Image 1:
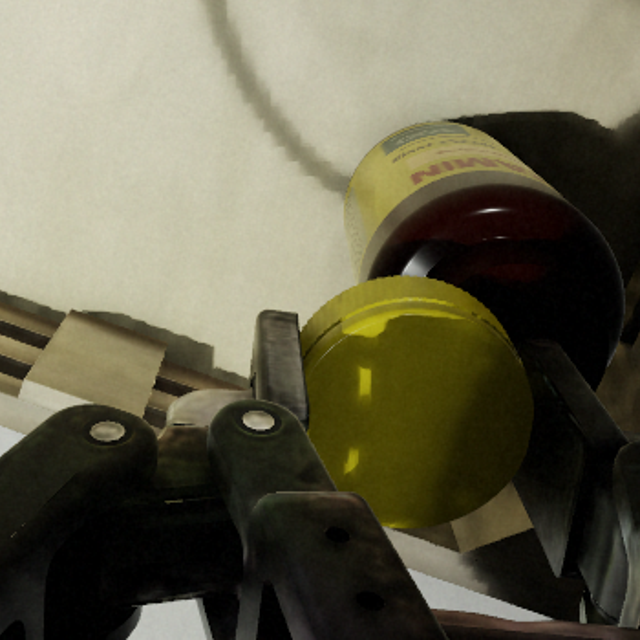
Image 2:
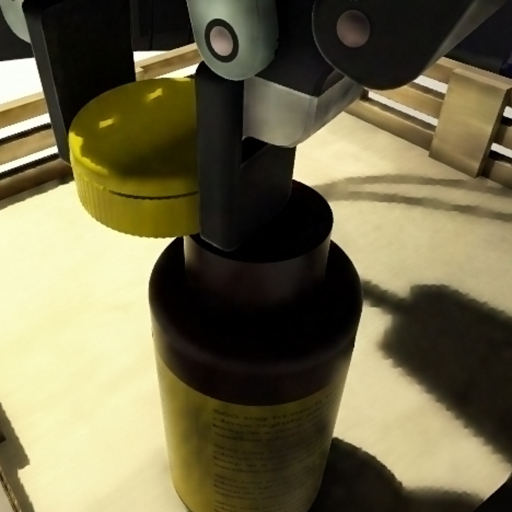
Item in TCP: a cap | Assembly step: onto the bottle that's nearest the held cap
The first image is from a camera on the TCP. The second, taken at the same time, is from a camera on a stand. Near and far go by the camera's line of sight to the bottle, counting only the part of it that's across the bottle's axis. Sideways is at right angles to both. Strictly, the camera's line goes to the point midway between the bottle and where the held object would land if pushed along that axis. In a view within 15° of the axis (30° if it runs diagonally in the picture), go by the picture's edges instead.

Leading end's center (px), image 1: [399, 383]
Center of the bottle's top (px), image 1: [515, 351]
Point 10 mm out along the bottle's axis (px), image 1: [529, 373]
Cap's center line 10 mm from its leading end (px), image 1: [408, 411]
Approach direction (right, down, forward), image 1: [0.06, -0.22, 0.97]
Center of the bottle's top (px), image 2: [256, 213]
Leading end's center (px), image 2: [166, 177]
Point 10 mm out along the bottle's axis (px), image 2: [258, 174]
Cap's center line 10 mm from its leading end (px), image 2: [163, 139]
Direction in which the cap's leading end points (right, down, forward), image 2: [0.07, 0.70, 0.71]
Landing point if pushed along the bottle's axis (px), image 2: [168, 195]
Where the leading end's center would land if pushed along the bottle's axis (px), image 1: [397, 372]
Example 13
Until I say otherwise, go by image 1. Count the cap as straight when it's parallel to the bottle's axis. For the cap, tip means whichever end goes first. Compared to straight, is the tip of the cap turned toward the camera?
Yes
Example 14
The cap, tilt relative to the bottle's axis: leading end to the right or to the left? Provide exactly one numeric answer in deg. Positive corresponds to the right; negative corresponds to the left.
-1
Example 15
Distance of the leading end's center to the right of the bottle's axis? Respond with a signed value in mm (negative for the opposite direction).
-20.7
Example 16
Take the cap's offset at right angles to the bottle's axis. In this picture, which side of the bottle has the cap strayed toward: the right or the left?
It has strayed toward the left.
